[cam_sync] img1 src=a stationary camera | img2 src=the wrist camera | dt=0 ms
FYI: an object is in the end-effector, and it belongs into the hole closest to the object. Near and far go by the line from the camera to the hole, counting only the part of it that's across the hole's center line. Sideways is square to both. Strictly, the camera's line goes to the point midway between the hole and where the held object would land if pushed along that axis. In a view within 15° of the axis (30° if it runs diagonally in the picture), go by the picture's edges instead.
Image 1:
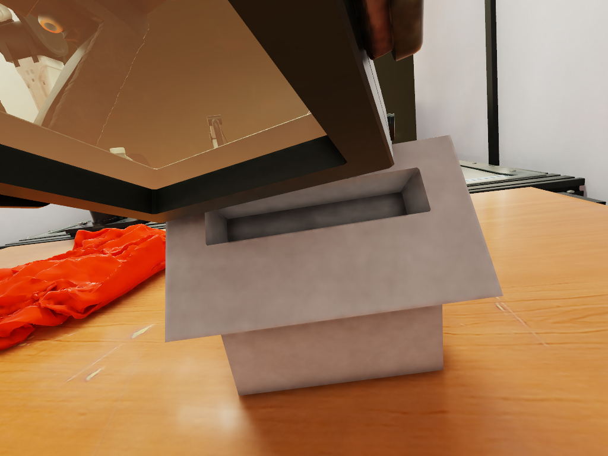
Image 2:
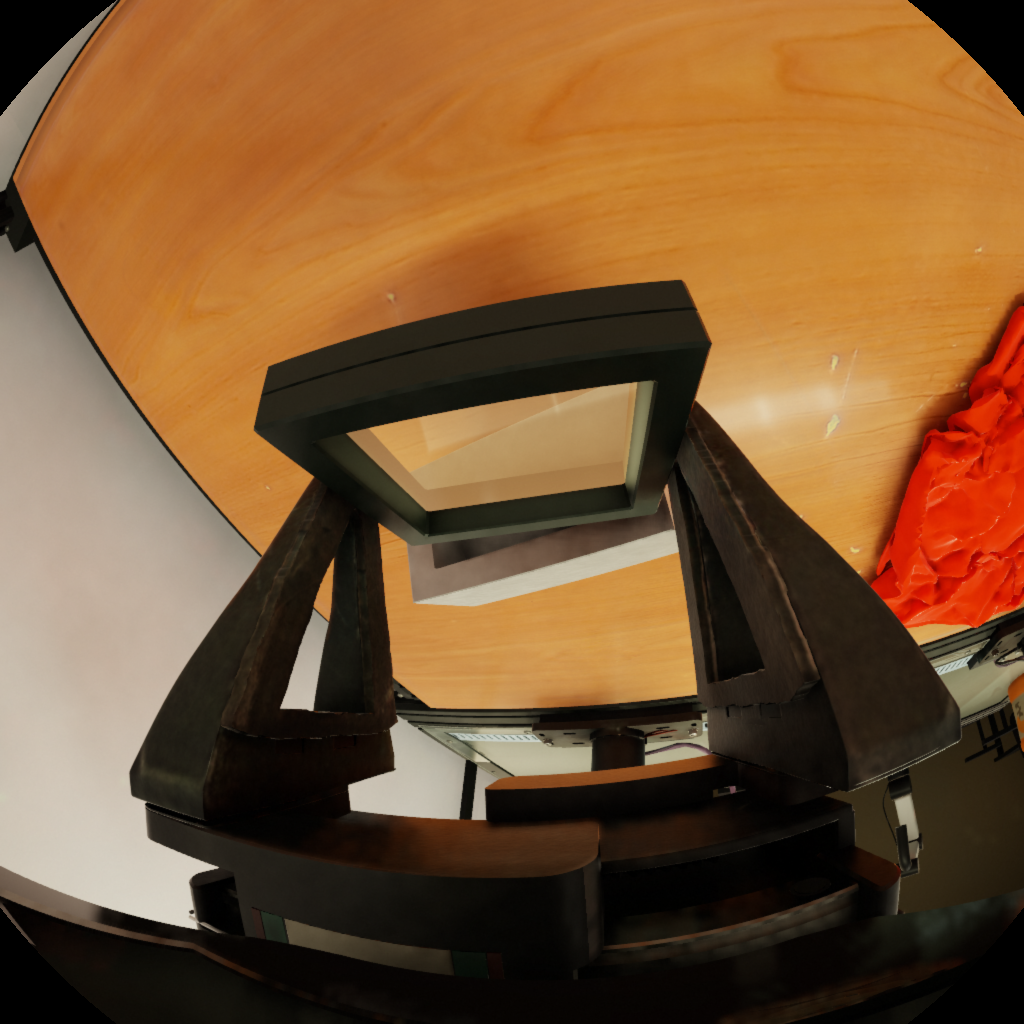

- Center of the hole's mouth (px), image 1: (312, 206)
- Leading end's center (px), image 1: (252, 176)
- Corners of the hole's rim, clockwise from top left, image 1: (204, 201), (418, 167), (431, 211), (205, 245)
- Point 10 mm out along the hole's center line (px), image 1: (311, 194)
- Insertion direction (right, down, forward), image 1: [0.08, 0.26, 0.96]
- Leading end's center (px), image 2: (528, 508)
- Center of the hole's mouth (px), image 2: (514, 521)
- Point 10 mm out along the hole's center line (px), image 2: (498, 515)
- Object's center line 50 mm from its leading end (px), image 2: (486, 413)
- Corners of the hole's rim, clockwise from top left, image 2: (430, 530), (609, 464), (621, 510), (434, 569)
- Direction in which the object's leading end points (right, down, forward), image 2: [0.18, 0.33, 0.93]
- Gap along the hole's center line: 18.1 mm
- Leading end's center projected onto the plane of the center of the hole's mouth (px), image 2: (555, 520)
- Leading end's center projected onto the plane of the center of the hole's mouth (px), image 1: (267, 201)
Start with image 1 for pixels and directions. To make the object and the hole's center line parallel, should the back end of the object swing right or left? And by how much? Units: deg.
Right, 20.9 degrees
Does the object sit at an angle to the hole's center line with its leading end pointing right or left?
Right
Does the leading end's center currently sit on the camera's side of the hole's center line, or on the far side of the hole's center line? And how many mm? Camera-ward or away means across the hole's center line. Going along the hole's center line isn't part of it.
Far side, 7.1 mm
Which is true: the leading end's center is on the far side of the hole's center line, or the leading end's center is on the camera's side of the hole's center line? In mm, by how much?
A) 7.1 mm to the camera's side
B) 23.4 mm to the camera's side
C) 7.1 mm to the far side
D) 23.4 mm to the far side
C
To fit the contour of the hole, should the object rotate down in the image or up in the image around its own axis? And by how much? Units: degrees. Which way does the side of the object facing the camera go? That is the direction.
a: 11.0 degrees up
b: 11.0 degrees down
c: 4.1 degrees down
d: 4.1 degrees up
d
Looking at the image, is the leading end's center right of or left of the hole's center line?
Left
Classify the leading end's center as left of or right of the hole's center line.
Left
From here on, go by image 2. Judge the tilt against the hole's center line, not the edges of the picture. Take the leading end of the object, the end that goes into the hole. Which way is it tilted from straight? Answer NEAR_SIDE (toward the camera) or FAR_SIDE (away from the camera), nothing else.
FAR_SIDE
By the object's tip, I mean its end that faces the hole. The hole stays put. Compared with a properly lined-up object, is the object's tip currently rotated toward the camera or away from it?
The tip is rotated 15.8° away from the camera.
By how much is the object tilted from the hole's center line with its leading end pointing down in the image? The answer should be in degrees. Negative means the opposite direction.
14.0
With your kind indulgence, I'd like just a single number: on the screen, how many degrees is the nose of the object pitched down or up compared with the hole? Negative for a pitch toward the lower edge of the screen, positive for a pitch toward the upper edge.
-14.0°
